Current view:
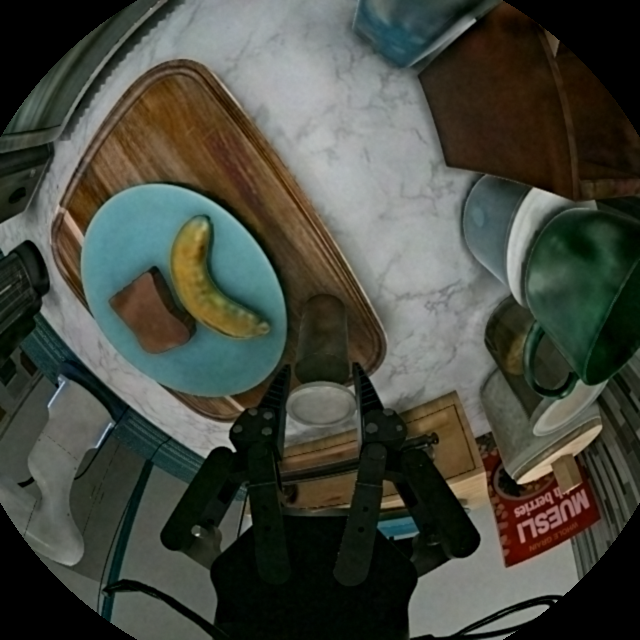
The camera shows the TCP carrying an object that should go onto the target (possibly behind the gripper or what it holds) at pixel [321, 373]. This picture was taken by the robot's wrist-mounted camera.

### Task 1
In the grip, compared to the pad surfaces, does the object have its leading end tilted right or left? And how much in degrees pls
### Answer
Hard to tell from this view: somewhere between 6° left and 23° right. I'd look again from closer, or from another side.
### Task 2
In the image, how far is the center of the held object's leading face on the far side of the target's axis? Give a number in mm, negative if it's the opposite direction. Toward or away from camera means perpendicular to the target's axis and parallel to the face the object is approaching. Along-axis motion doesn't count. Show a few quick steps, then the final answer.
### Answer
Leading end at (321, 403), target at (321, 373)
Gap along the axis ≈ 29.2 mm
Pushed straight on, it lands at (322, 369)
Its miss has a component of 4.5 px toward the camera
Scale that way ≈ 0.99 px/mm
Offset = 4.5 / 0.99 = 4.5 mm
Answer: -4.5
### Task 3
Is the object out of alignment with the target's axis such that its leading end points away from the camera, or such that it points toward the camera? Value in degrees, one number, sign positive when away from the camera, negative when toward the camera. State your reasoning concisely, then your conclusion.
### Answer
Leading end at (321, 403)
10 mm back along its center line: (321, 416)
If it were straight, that would be at (320, 416)
The difference has a component of 0.0 px away from the camera
At about 0.93 px/mm, that's 0.0 / 0.93 = 0.0 mm
Its tail end leans asin(0.0 / 10) = 0° that way
Answer: 0
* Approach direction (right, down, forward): [0.03, -0.57, 0.82]
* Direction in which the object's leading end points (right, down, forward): [0.01, -0.58, 0.82]
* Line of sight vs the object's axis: 54°
